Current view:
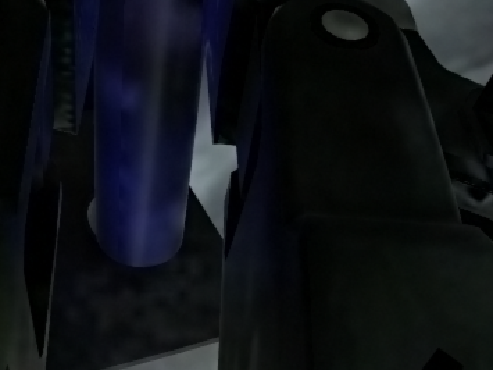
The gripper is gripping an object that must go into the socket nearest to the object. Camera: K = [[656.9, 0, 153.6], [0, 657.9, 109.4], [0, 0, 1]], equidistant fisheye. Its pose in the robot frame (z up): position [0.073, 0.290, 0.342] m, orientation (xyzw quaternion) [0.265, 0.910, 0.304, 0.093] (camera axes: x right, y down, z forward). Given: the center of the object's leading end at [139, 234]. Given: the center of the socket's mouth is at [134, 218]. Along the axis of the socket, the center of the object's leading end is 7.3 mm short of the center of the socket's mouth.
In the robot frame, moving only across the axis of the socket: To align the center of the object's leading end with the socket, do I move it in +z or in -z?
-z

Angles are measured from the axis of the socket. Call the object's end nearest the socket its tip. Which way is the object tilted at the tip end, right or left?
Right

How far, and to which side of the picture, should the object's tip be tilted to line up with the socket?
9° to the left

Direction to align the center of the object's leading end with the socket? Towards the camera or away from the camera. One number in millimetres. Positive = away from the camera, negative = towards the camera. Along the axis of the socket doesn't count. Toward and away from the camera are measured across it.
10.9

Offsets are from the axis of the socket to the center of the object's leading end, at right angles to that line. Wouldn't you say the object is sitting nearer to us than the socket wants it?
Yes

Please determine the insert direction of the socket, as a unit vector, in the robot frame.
[0.69, 0.72, 0.00]

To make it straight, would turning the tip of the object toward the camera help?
Yes

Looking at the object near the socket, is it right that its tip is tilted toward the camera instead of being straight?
No

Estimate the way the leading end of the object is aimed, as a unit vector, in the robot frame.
[0.56, 0.82, -0.03]

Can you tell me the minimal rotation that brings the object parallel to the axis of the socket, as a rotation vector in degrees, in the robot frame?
[1, -1, -9]
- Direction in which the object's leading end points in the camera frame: [-0.03, 0.78, 0.62]
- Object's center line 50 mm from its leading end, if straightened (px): [196, 19]
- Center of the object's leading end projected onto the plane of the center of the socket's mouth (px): [133, 256]
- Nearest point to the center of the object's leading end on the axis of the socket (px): [140, 195]
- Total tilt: 9°
